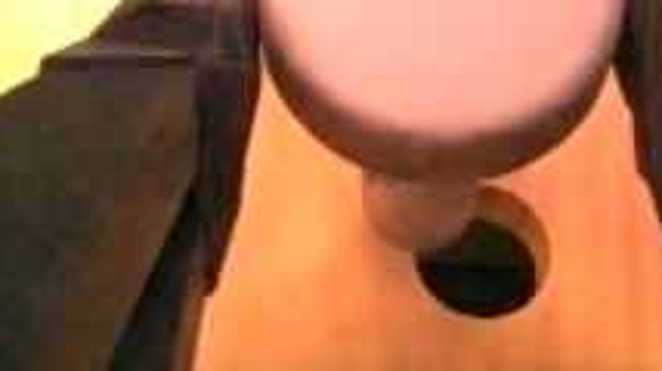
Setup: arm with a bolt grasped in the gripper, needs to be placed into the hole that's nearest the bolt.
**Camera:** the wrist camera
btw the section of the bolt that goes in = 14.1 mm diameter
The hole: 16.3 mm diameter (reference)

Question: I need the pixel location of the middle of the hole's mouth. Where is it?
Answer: [482, 250]
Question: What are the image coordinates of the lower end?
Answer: [417, 198]
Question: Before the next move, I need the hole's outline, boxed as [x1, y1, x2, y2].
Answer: [413, 185, 550, 318]
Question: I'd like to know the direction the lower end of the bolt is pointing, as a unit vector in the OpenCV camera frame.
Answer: [-0.01, 0.55, 0.83]
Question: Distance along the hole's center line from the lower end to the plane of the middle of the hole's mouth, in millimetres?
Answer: 0.9 mm
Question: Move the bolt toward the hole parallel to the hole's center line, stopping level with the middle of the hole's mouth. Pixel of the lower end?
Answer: [417, 200]
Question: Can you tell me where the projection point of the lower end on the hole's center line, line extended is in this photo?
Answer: [482, 247]
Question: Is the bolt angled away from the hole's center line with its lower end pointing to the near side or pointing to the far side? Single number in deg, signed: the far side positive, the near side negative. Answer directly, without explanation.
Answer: -0.7
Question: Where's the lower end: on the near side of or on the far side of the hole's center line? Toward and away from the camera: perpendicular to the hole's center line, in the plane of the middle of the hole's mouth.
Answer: Far side
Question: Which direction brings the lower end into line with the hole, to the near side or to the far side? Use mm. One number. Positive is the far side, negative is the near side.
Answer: -4.3
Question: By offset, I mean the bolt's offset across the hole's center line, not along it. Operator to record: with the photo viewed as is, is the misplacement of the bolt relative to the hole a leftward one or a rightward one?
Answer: Leftward
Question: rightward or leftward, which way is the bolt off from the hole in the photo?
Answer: leftward
